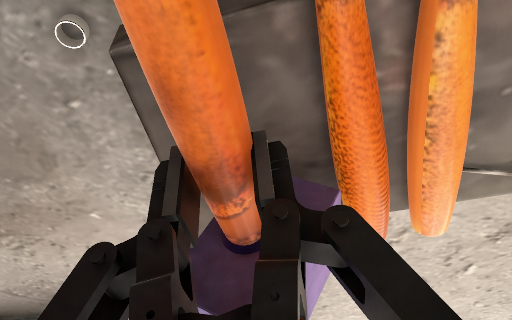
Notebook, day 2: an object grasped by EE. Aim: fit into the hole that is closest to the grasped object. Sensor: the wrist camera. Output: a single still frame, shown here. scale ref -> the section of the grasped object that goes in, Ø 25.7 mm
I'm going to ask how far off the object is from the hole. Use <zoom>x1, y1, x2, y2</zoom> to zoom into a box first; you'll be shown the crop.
<zoom>100, 50, 360, 310</zoom>
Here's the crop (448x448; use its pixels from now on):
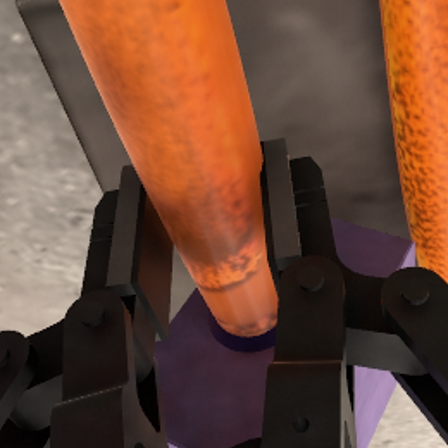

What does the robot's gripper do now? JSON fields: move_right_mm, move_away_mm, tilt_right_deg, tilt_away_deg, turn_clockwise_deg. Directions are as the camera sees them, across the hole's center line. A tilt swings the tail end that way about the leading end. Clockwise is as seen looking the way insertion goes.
{"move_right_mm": 0.0, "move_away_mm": -2.0, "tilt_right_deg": 2, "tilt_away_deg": 8, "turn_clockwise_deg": 0}

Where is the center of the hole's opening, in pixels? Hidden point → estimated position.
(253, 312)

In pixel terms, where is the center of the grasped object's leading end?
(250, 304)

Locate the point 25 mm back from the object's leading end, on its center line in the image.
(235, 260)

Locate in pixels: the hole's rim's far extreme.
(243, 278)

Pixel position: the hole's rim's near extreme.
(263, 350)

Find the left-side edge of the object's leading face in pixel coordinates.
(214, 315)

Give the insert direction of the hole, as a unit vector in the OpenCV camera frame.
[0.15, 0.72, 0.68]

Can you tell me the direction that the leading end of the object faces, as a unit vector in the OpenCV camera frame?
[0.15, 0.60, 0.78]

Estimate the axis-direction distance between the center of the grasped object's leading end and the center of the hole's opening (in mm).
2

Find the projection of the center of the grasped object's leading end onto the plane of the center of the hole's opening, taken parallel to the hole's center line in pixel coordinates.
(251, 307)
